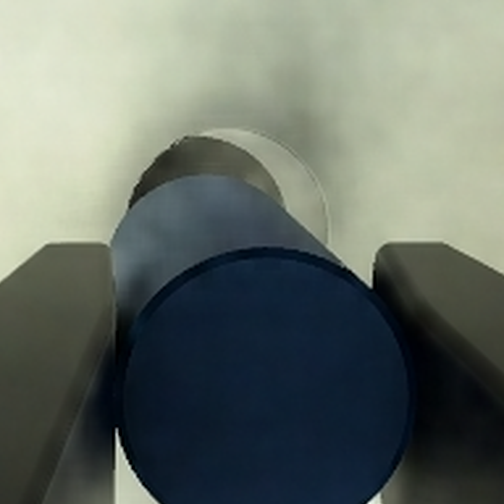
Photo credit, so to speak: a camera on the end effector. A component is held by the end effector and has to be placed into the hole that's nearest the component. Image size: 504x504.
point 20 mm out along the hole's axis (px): (283, 232)
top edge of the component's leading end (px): (206, 174)
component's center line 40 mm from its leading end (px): (250, 368)
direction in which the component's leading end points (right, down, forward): [0.00, -0.13, 0.99]

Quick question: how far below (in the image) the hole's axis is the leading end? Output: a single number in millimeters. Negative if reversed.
3.5

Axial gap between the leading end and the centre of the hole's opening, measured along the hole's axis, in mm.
Unclear from nearly end-on: about 0 to 8 mm. A side view would help.
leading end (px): (205, 275)
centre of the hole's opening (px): (227, 230)

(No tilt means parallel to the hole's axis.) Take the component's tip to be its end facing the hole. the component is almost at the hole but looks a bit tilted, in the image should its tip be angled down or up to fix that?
its tip should be angled down.

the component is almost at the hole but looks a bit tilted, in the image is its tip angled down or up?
its tip is angled up.

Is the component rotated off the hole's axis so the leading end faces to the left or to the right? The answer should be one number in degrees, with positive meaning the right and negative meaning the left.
7
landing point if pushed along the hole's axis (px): (191, 273)
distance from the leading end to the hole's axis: 4.6 mm
